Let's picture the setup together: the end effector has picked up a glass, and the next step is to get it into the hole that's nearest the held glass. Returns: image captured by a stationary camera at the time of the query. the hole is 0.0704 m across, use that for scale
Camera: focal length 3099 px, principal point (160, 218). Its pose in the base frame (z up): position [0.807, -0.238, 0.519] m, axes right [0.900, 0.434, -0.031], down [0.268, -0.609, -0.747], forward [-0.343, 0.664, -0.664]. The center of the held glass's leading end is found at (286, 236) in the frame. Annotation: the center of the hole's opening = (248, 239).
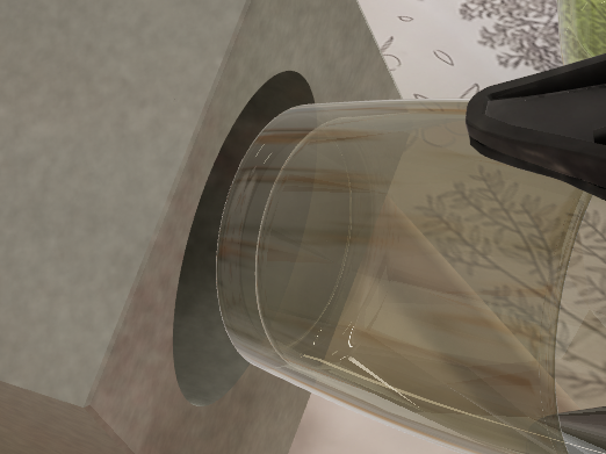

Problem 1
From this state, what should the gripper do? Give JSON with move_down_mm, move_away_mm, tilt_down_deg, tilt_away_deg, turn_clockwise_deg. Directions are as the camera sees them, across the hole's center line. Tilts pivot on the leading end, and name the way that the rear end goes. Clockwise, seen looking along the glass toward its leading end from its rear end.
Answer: {"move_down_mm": 2.7, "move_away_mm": -2.2, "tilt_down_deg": 5, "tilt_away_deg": 13, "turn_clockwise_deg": 0}
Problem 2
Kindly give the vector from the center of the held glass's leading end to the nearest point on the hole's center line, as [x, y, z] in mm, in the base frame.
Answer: [0.0, -3.5, -0.4]
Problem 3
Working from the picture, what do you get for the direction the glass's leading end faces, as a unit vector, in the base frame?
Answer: [-0.97, 0.09, -0.22]
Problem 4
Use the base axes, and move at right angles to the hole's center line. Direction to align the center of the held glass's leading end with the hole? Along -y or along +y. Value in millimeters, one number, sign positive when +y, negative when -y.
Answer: -3.5
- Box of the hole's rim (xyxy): [173, 71, 317, 406]
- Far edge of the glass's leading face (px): (350, 252)
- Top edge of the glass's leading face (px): (314, 105)
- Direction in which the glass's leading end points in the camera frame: [-0.83, -0.15, 0.54]
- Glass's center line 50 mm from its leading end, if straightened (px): (519, 305)
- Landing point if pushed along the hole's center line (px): (255, 227)
